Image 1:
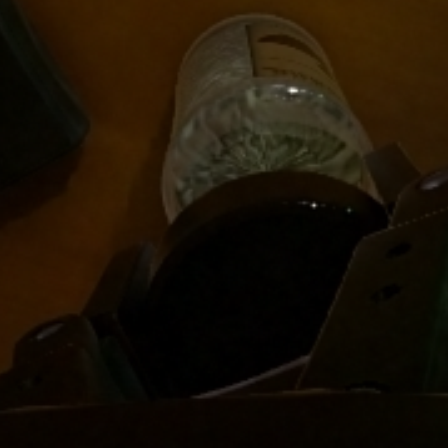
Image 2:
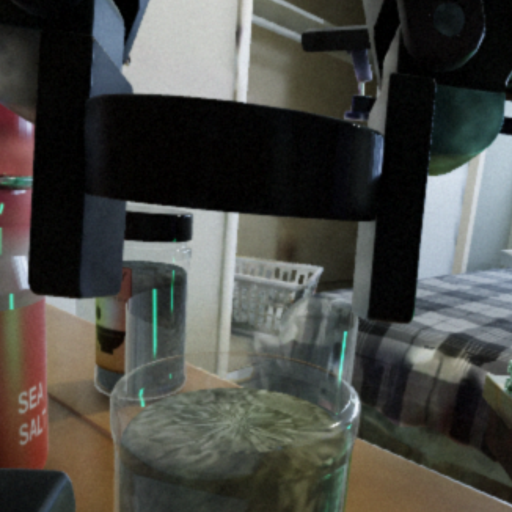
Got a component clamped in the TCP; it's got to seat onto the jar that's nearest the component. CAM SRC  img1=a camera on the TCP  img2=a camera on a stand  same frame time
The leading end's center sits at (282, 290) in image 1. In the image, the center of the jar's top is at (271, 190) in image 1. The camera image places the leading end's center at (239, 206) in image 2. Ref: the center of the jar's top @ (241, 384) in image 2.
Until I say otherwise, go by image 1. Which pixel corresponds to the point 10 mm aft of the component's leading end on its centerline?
(286, 321)
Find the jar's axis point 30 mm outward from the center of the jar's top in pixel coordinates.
(283, 260)
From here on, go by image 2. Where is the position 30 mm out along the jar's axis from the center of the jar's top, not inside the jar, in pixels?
(253, 218)
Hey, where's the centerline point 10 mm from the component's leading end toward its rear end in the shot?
(242, 141)
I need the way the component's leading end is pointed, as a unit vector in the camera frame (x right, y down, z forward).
[-0.10, 0.97, 0.23]
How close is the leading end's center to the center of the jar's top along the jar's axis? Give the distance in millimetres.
32 mm
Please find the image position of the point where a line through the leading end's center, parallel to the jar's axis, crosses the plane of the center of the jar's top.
(228, 392)
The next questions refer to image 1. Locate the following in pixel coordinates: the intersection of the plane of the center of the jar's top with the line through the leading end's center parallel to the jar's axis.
(270, 211)
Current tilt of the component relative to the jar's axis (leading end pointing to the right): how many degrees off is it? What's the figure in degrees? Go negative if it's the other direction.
0.9
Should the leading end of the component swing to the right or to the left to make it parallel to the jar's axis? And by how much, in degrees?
Left, 0.9°
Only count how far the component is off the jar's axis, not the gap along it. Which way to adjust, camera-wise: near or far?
Near.
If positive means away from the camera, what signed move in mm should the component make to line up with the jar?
-5 mm
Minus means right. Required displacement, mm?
-1 mm
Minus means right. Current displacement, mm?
1 mm
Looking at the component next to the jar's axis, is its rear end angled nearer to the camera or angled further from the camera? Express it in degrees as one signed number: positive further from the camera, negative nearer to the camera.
-0.7
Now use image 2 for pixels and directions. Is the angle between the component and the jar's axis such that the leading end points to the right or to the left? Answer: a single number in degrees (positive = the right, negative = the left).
0.6
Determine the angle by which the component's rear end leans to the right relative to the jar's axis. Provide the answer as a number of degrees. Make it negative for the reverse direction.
-0.6
